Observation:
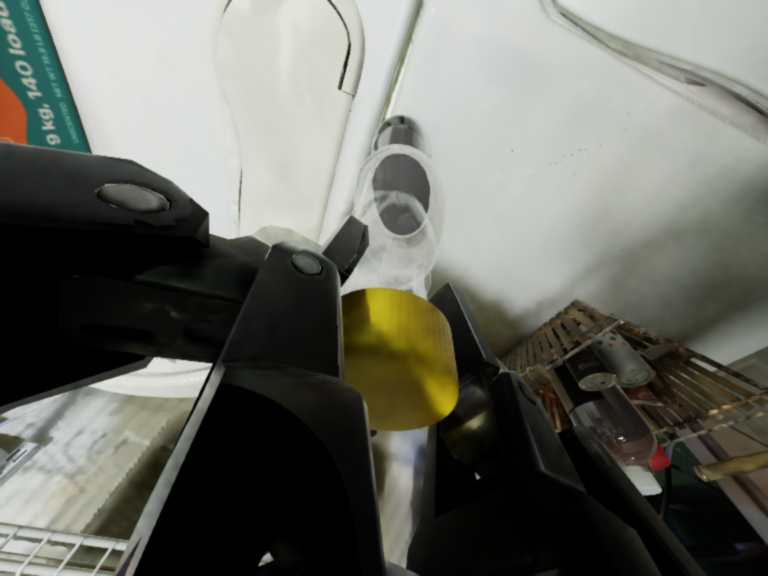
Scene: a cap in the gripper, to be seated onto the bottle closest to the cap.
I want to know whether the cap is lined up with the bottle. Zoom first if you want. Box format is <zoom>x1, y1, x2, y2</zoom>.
<zoom>260, 220, 510, 470</zoom>
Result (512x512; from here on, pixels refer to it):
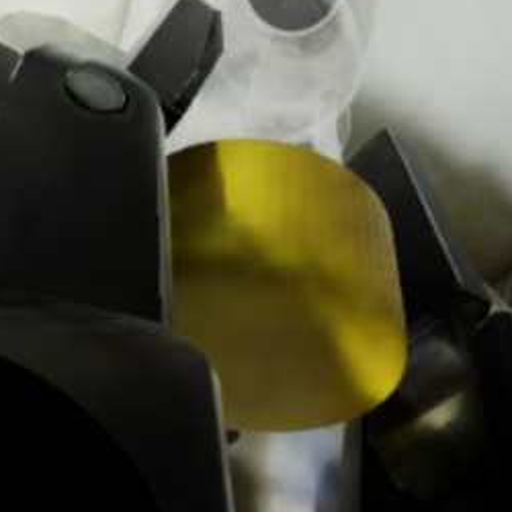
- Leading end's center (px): x=254, y=241
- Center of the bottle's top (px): x=250, y=189
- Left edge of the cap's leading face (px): x=123, y=223
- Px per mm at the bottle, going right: 6.3
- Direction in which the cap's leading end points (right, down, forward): [0.09, -0.61, 0.79]
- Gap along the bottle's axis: 14.1 mm
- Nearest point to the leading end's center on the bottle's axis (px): x=240, y=260
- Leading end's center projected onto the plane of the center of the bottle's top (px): x=263, y=171

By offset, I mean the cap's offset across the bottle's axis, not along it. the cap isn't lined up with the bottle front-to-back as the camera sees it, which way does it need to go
back, away from the camera

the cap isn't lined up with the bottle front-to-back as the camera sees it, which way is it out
forward, toward the camera
